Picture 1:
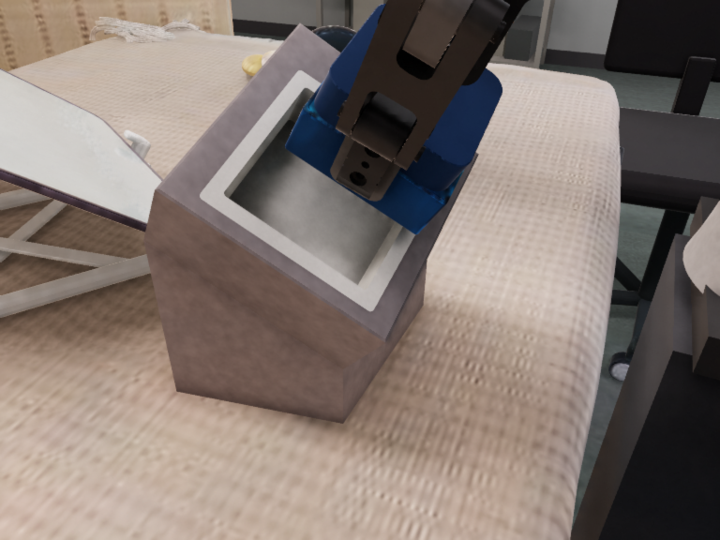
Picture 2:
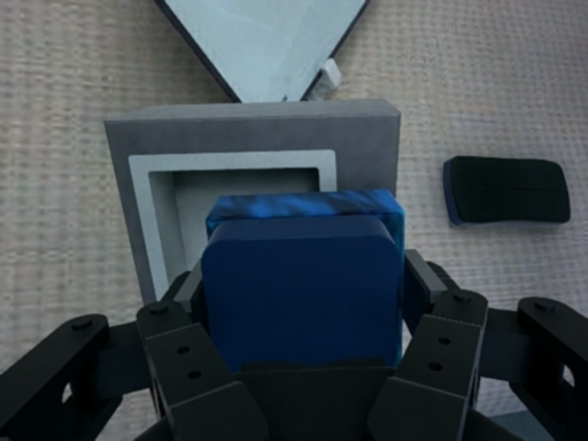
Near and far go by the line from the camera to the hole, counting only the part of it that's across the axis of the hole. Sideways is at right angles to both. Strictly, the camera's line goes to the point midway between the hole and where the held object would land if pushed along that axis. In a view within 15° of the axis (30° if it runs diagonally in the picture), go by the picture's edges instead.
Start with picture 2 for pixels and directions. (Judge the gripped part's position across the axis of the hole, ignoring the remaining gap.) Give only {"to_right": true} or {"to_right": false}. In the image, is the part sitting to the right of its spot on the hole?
{"to_right": true}
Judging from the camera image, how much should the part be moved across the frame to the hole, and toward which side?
28.4 mm toward the left
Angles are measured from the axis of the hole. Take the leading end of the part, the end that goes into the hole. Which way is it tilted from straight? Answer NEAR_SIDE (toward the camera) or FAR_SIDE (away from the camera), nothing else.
FAR_SIDE
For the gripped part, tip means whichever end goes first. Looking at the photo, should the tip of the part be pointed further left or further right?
It should be pointed further right.
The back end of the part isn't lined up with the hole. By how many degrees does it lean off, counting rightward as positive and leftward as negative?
+3°
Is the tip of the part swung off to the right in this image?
No.
